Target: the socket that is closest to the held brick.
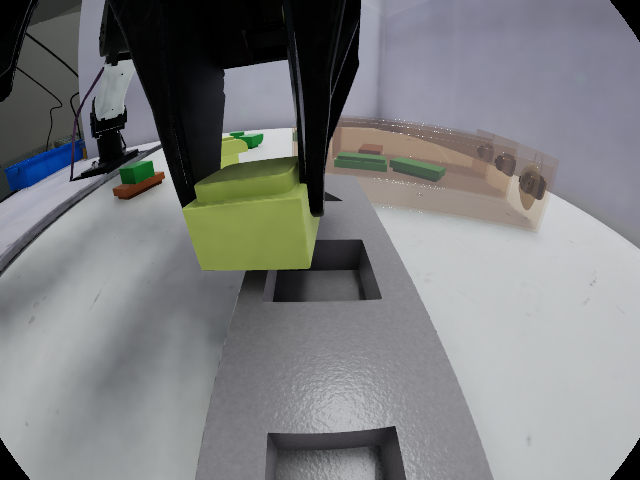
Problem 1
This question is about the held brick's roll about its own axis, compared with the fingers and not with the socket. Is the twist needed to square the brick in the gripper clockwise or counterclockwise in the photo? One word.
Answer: counterclockwise
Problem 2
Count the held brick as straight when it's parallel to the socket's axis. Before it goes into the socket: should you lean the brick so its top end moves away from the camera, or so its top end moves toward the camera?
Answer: toward
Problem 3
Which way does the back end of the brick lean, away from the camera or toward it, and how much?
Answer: Away from the camera, 3.1 degrees.
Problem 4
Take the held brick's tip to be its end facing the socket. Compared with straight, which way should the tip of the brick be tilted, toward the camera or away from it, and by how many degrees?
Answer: Away from the camera, 3.1°
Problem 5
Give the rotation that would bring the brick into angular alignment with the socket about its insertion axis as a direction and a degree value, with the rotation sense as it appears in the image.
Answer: anticlockwise 6.7 deg
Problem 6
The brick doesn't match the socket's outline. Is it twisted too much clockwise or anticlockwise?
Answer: clockwise
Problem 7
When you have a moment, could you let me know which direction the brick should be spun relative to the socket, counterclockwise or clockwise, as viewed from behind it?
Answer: Counterclockwise
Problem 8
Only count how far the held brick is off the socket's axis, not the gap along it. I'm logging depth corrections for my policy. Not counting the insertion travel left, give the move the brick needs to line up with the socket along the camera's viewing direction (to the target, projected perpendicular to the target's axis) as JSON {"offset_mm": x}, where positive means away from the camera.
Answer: {"offset_mm": -4.5}
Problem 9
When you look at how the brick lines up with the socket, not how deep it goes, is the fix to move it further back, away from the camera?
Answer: No
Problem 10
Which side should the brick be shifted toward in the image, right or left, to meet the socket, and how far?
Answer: Right, 16.8 mm
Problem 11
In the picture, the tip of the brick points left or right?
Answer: right
